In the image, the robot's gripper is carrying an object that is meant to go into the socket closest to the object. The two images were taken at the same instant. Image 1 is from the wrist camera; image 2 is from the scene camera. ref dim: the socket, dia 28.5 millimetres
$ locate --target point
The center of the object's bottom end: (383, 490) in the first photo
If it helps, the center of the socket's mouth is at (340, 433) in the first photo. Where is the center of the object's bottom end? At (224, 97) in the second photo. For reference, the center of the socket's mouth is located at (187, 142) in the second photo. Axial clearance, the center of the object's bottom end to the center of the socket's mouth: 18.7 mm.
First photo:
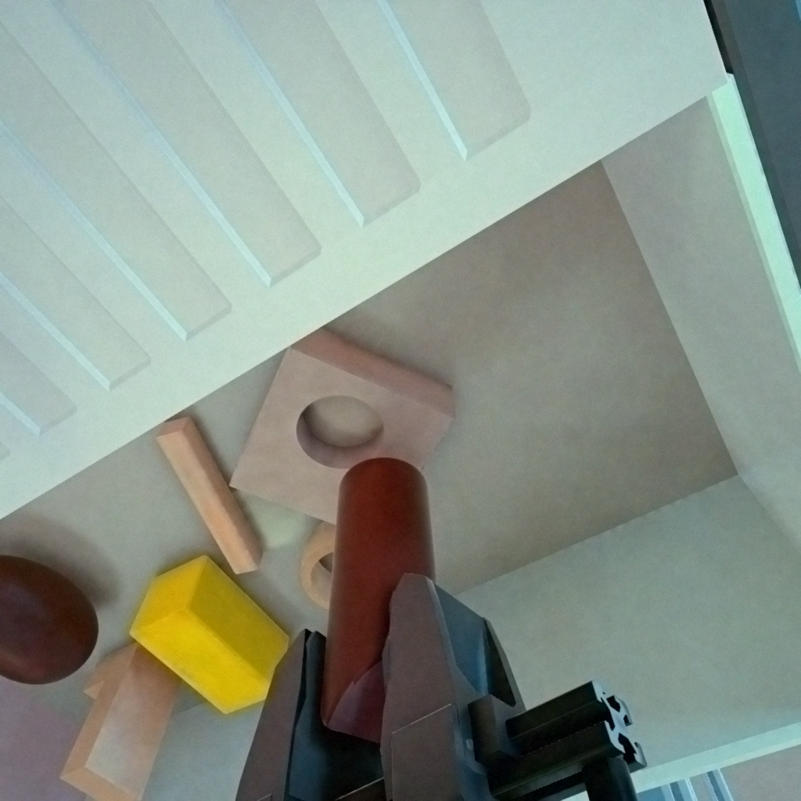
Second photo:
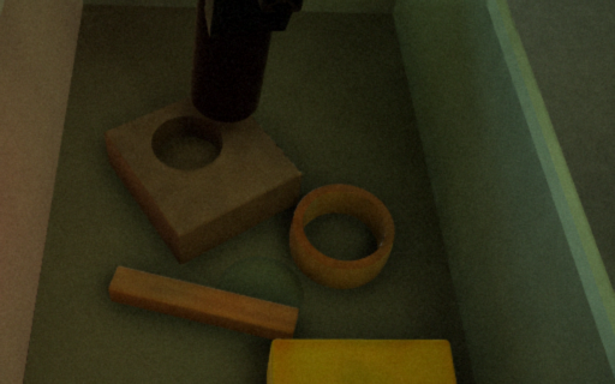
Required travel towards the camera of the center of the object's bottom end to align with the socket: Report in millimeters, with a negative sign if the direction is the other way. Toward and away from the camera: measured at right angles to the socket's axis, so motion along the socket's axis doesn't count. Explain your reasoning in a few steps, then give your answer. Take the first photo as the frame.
The first photo: leading end at (383, 490), socket at (340, 433)
The second photo: leading end at (224, 97), socket at (187, 142)
Let g be the gap along the axis, d the offset away from the first photo's camera, and s the offset to the right in the first photo
s ≈ 15.2 mm
In the first photo it looks 15.3 mm out along the axis: 0.56 g + 0.83 d - 0.06 s = 15.3
In the second photo it looks 17.2 mm out along the axis: 0.64 g - 0.51 d + 0.58 s = 17.2
Solving: g = 18.6 mm, d = 7.0 mm
Answer: 7.0
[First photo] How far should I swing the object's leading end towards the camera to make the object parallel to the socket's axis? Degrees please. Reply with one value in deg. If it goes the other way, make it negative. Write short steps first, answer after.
If it were straight, the object would be seen about 39° from end-on
It's seen about 43° from end-on
Its back end leans 43 - 39 = 4° away from the camera, so its leading end points towards the camera
Answer: -4
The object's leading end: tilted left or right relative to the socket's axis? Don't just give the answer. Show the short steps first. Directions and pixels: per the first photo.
Leading end at (383, 490)
50 mm back along its center line: (384, 634)
If it were straight, that would be at (377, 625)
The difference has a component of 7.7 px right
At about 4.24 px/mm, that's 7.7 / 4.24 = 1.8 mm
Its back end leans asin(1.8 / 50) = 2° that way, so its leading end points left
Answer: Left
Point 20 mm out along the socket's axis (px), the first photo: (334, 470)
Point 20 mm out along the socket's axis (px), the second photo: (186, 108)
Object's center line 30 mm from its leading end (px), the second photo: (232, 40)
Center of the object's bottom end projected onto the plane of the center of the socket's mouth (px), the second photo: (224, 128)
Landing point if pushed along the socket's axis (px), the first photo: (385, 454)
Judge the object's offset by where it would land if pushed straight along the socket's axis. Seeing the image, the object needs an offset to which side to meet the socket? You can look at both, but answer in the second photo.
The left
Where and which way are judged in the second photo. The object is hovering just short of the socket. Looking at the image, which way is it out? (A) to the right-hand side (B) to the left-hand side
A
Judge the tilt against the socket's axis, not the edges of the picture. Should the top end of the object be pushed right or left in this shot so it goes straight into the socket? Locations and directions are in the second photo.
Left.
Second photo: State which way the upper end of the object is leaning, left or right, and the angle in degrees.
Right, 4 degrees
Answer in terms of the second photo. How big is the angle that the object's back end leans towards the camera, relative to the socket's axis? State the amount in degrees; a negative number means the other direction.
1
